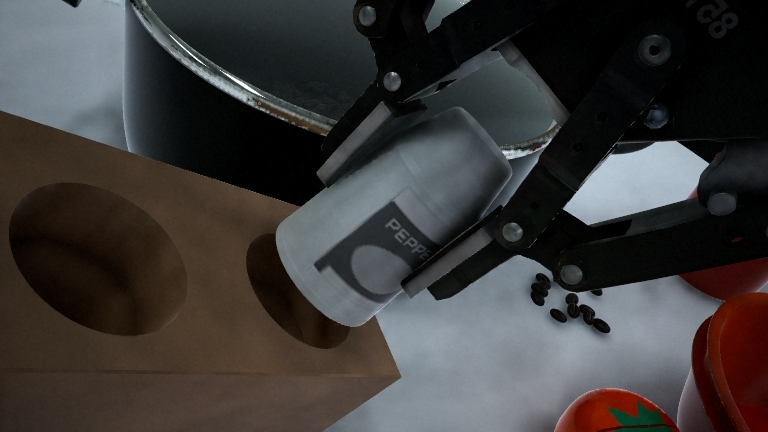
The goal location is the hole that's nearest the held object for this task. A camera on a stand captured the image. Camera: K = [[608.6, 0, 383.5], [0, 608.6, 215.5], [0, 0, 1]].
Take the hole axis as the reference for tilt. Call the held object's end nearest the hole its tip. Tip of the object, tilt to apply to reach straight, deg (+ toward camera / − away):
-5°
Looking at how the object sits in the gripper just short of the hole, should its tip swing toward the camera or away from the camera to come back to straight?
Its tip should swing 5° away from the camera.
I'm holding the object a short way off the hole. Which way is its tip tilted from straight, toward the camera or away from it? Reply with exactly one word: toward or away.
toward
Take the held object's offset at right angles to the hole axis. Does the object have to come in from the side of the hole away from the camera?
Yes
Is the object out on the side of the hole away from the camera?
Yes
